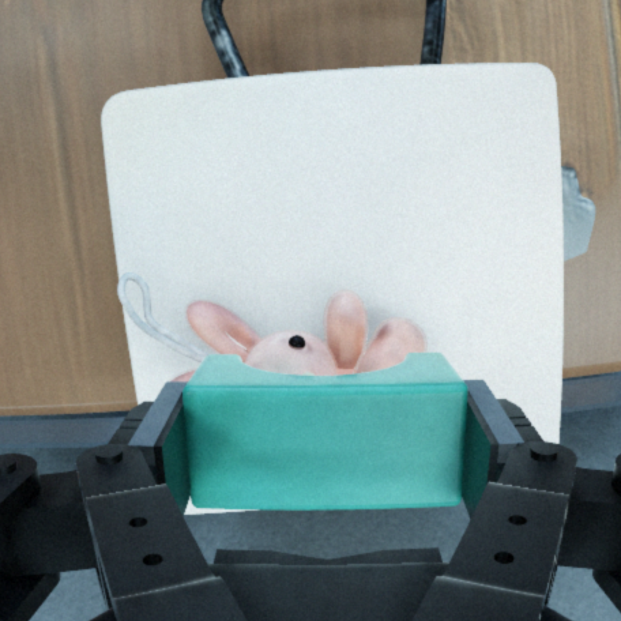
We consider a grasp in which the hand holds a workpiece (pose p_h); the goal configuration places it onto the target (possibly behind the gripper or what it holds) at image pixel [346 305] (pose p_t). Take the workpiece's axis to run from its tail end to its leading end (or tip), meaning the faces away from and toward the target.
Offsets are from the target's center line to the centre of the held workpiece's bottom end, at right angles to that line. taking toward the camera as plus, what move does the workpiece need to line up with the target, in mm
+13.8 mm
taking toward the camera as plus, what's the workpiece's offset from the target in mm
-13.8 mm
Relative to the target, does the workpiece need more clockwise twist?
No.
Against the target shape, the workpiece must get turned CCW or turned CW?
CCW
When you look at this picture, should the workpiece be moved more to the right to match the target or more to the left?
right
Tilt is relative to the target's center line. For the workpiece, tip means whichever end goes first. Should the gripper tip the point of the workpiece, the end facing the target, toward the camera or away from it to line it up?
Toward the camera
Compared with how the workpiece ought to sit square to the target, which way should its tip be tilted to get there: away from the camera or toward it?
Toward it
